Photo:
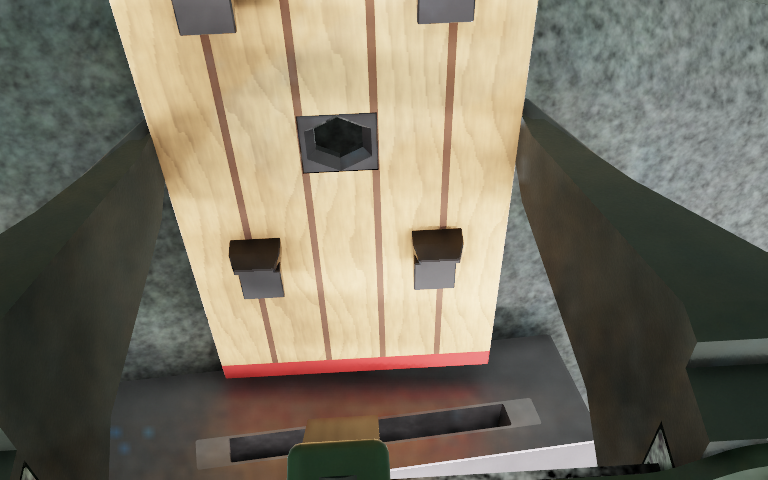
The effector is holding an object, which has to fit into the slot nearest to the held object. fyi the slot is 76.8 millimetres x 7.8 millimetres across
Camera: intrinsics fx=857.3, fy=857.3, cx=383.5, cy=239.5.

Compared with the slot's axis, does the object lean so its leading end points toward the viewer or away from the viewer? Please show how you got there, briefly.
Leading end at [356, 364]
50 mm back along its center line: [347, 252]
If it were straight, that would be at [365, 224]
The difference has a component of 26.0 px toward the viewer
At about 2.55 px/mm, that's 26.0 / 2.55 = 10.2 mm
Its tail end leans asin(10.2 / 50) = 12° that way, so its leading end points away from the viewer
Answer: away
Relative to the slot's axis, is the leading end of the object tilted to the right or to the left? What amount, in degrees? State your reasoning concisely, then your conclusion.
Leading end at [356, 364]
50 mm back along its center line: [347, 252]
If it were straight, that would be at [365, 224]
The difference has a component of 15.1 px to the left
At about 4.11 px/mm, that's 15.1 / 4.11 = 3.7 mm
Its tail end leans asin(3.7 / 50) = 4° that way, so its leading end points to the right
Answer: 4° right
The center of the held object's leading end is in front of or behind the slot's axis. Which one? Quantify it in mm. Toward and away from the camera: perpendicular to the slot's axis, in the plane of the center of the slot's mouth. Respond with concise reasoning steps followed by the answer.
Leading end at [356, 364], slot at [373, 431]
Gap along the axis ≈ 5.7 mm
Pushed straight in, it lands at [356, 377]
Its miss has a component of 52.5 px away from the viewer
Scale that way ≈ 2.76 px/mm
Offset = 52.5 / 2.76 = 19.0 mm
Answer: 19.0 mm behind
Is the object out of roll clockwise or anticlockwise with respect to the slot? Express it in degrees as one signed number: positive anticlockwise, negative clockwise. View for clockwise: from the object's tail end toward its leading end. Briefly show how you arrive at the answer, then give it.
Across its leading end, its midline runs from [227, 371] to [485, 356]
Matched to the slot, that would run from [227, 388] to [481, 340]
So it's rolled about 9° clockwise
Answer: -9
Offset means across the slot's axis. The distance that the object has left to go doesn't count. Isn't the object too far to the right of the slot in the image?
No
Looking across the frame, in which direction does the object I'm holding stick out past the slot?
To the left.
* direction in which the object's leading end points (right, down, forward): [0.02, 0.64, 0.77]
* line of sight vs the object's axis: 32°
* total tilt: 13°
